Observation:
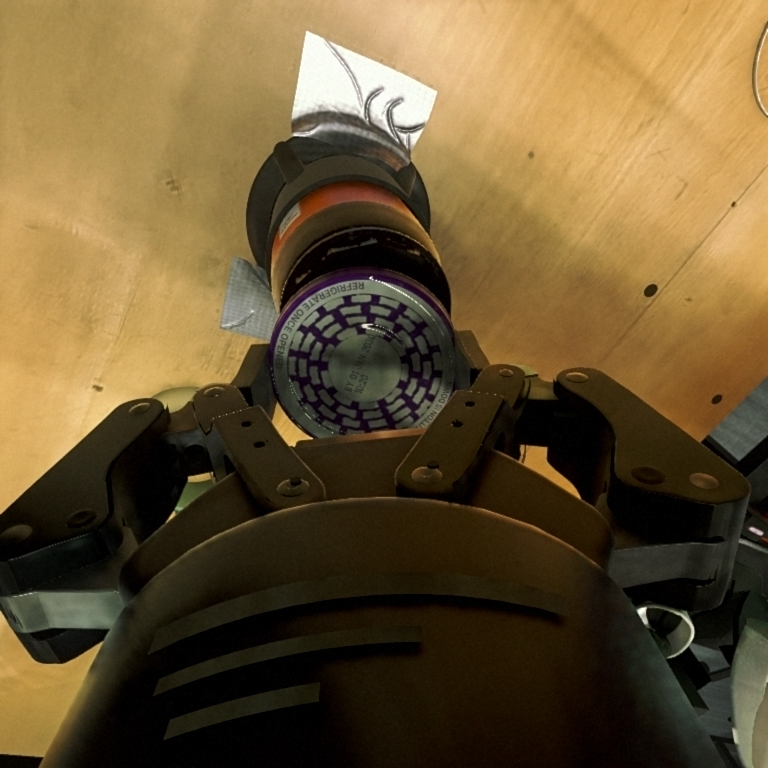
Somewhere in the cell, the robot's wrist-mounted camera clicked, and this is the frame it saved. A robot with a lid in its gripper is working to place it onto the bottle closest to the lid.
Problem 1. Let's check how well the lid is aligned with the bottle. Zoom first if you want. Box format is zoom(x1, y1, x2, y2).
zoom(200, 190, 530, 520)
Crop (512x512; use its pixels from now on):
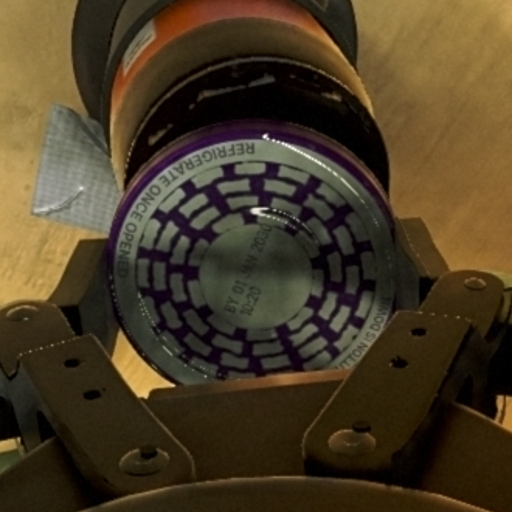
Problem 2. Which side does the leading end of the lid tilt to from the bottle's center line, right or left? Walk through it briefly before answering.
Leading end at (255, 265)
10 mm back along its center line: (256, 282)
If it were straight, that would be at (261, 287)
The difference has a component of 3.5 px left
At about 4.57 px/mm, that's 3.5 / 4.57 = 0.8 mm
Its back end leans asin(0.8 / 10) = 5° that way, so its leading end points right
Final answer: Right
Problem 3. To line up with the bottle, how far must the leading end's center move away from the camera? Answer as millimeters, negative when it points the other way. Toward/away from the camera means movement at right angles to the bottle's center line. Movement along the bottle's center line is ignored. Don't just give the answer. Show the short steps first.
Leading end at (255, 265), bottle at (265, 211)
Gap along the axis ≈ 7.8 mm
Pushed straight on, it lands at (251, 249)
Its miss has a component of 33.1 px away from the camera
Scale that way ≈ 3.78 px/mm
Offset = 33.1 / 3.78 = 8.8 mm
Final answer: -8.8
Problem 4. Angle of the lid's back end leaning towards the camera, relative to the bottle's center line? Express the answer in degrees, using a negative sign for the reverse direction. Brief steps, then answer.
If it were straight, the lid would be seen about 30° from end-on
It's seen about 21° from end-on
Its back end leans 30 - 21 = 9° towards the camera, so its leading end points away from the camera
Final answer: 9
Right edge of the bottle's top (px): (390, 173)
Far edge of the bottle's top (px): (295, 314)
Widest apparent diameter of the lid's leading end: 293 px
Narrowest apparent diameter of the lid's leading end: 273 px
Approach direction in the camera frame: [-0.16, -0.52, 0.84]
